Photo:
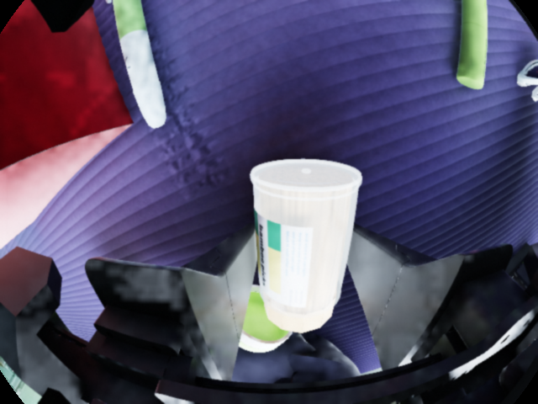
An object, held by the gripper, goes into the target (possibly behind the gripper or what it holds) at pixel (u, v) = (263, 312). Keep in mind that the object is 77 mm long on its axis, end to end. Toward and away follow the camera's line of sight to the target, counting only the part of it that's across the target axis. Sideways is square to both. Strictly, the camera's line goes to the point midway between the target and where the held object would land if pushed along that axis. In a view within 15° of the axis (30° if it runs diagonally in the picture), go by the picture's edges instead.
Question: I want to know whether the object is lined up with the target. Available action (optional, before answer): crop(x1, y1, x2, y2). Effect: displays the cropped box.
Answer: crop(160, 124, 440, 404)
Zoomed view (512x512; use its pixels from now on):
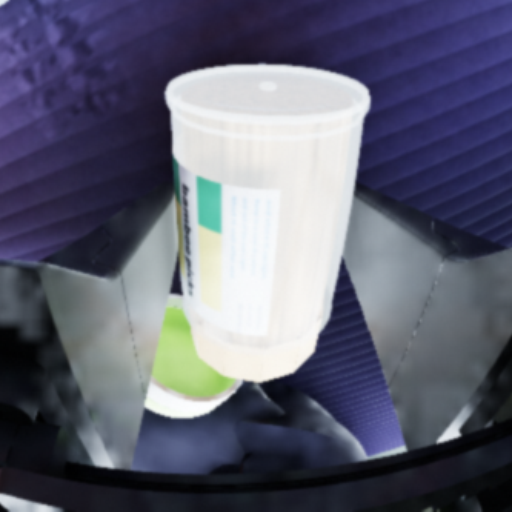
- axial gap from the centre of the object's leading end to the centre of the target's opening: 20.5 mm
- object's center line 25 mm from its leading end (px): [259, 272]

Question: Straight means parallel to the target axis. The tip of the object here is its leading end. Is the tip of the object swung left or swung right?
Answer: It's swung right.

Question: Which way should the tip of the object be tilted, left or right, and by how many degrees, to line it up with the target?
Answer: Left, 24 degrees
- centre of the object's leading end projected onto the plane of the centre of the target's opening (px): [224, 362]
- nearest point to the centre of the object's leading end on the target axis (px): [216, 310]
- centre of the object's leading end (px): [254, 331]
